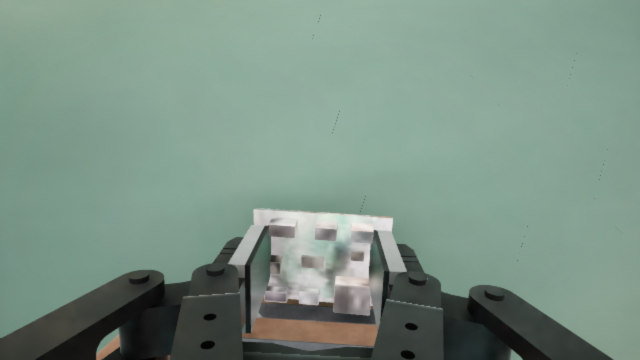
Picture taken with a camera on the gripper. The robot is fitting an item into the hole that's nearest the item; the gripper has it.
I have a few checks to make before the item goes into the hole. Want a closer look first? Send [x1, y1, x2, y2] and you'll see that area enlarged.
[160, 80, 440, 360]
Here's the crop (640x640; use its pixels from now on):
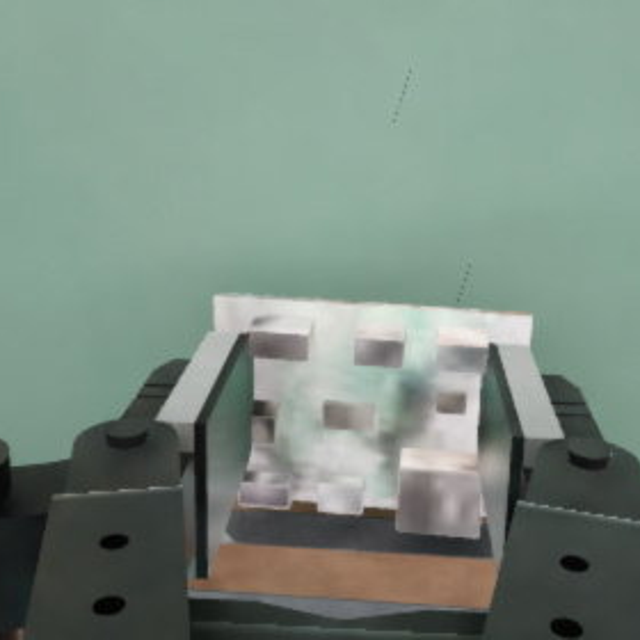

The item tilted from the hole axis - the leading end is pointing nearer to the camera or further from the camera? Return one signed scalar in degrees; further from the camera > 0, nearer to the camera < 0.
+10.0

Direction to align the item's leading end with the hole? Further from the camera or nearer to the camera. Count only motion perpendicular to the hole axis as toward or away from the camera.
nearer

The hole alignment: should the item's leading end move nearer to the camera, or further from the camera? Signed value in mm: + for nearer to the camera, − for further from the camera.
+2.4
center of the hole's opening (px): (363, 533)
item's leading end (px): (362, 516)
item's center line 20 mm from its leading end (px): (366, 414)
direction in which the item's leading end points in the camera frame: [-0.03, 0.95, 0.32]
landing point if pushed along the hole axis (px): (362, 527)
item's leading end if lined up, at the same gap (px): (363, 523)
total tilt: 10.0°
